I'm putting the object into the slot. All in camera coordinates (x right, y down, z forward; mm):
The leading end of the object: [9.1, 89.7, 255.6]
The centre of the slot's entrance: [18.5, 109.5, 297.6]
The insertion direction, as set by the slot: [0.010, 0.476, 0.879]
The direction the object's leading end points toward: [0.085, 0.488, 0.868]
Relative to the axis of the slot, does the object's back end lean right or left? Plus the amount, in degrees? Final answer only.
Left, 4°

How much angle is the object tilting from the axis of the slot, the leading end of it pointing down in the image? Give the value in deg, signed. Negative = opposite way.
+1

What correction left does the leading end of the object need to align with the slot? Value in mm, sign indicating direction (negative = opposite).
-9

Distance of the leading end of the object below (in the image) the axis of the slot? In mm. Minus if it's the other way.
+3
